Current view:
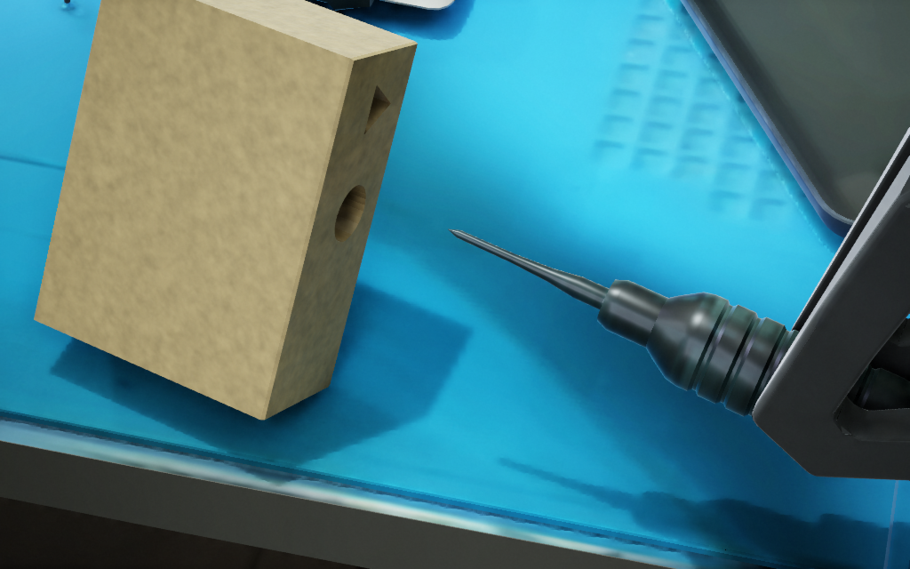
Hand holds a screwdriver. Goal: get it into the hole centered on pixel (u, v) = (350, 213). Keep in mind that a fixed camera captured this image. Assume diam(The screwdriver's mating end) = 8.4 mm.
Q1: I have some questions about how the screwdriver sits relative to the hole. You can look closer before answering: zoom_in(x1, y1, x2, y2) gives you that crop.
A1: zoom_in(280, 0, 710, 430)
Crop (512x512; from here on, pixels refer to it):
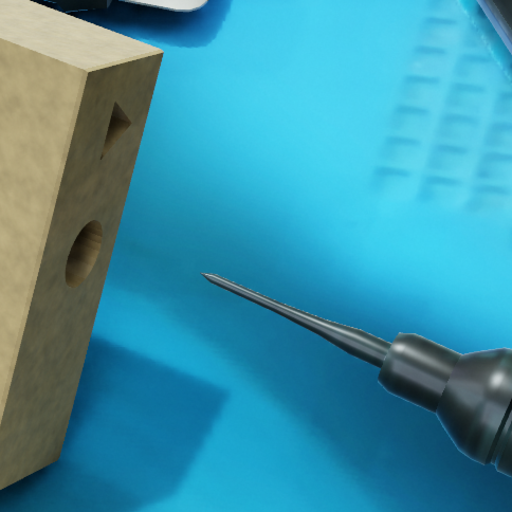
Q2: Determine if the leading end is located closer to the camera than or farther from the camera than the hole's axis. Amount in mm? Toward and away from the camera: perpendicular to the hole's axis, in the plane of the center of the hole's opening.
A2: closer, 8.7 mm
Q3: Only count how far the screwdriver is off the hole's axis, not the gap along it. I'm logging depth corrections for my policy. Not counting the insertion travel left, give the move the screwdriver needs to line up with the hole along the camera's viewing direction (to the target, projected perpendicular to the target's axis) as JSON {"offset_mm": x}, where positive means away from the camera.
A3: {"offset_mm": 8.7}
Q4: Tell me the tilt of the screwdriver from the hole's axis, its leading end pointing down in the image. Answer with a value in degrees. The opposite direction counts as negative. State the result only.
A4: -2
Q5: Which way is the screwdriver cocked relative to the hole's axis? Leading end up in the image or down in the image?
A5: up
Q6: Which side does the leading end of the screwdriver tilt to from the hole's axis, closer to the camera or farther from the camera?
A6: closer
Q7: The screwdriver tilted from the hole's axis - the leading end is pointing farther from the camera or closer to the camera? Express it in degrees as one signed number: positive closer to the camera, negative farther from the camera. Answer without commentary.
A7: 10
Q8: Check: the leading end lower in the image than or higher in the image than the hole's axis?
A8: higher
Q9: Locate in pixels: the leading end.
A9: [199, 272]
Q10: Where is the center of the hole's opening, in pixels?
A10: [83, 254]
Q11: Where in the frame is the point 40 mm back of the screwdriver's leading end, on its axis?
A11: [477, 397]
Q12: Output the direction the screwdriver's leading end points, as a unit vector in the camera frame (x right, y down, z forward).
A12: [-0.90, -0.41, 0.16]
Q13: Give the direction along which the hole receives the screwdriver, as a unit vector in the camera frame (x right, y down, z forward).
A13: [-0.87, -0.36, 0.33]
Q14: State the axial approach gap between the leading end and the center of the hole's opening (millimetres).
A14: 19.8 mm
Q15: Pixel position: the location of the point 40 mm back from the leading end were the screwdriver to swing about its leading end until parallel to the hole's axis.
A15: [475, 382]
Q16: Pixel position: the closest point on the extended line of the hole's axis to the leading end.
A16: [210, 305]
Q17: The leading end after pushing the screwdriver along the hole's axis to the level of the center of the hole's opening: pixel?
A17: [70, 221]
